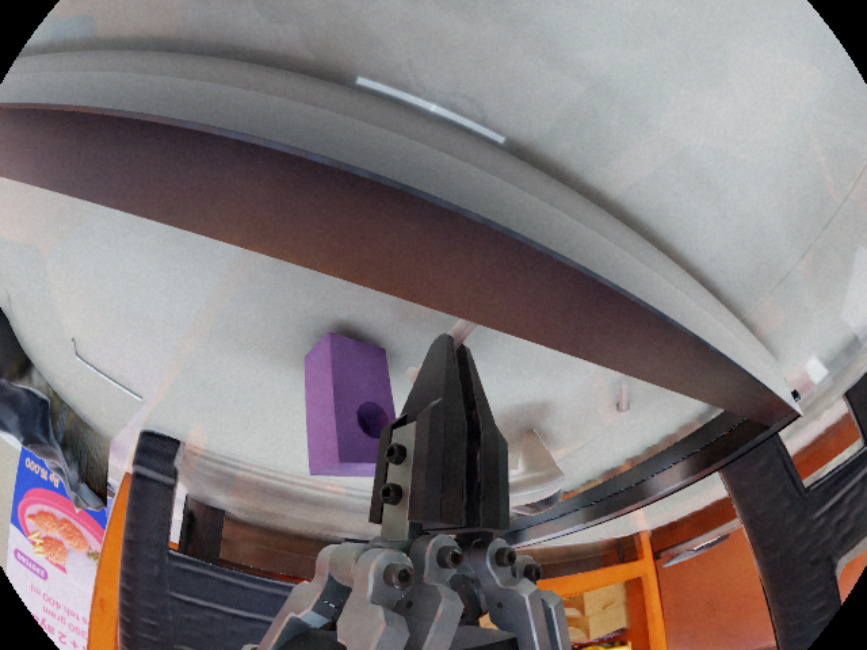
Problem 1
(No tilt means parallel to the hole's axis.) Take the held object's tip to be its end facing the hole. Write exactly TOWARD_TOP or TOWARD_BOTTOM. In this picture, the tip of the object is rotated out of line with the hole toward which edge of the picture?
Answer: TOWARD_BOTTOM
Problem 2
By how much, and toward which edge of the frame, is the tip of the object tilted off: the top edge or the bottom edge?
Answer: 15.1° toward the bottom edge
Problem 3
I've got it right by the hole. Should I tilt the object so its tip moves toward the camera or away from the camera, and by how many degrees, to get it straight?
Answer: Tip away from the camera, 16.8°
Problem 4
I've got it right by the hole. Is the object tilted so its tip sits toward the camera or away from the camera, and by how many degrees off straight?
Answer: Tip toward the camera, 16.8°
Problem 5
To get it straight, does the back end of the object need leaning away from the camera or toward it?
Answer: Toward the camera
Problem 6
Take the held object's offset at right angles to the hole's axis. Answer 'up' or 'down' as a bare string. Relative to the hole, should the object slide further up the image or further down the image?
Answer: down
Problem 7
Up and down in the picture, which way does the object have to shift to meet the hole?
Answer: Down
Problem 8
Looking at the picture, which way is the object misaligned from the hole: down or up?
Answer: Up
